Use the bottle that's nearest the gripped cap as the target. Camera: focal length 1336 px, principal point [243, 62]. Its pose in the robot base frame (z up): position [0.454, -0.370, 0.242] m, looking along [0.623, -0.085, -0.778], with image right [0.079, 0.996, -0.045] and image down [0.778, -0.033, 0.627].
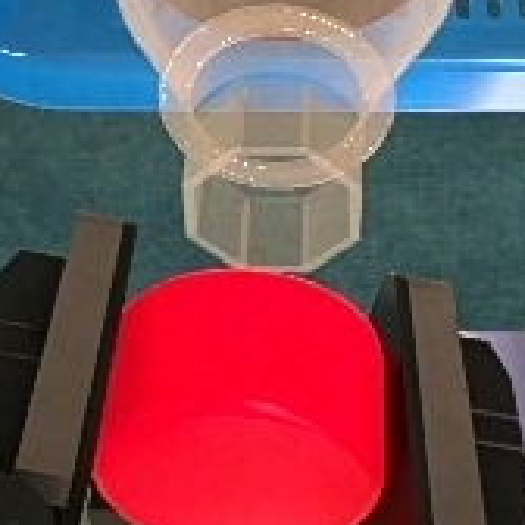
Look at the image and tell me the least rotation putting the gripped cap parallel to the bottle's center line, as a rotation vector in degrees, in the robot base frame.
[-1, -4, 0]
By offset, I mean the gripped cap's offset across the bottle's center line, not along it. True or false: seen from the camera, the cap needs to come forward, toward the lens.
False
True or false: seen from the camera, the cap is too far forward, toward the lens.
True
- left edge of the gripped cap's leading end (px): [110, 339]
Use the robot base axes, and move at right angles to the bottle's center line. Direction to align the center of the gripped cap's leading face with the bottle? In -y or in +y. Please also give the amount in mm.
+y, 1.7 mm
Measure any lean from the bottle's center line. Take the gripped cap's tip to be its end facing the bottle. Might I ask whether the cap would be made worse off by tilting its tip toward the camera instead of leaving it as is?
Yes
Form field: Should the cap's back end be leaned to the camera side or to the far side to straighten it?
The back end should be leaned 4.1° to the camera side.
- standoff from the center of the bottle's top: 27.3 mm
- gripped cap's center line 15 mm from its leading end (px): [237, 473]
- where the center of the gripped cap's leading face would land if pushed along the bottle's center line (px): [255, 172]
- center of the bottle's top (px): [272, 212]
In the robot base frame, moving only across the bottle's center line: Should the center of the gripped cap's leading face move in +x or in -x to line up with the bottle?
+x
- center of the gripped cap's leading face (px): [245, 347]
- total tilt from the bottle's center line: 4.2°
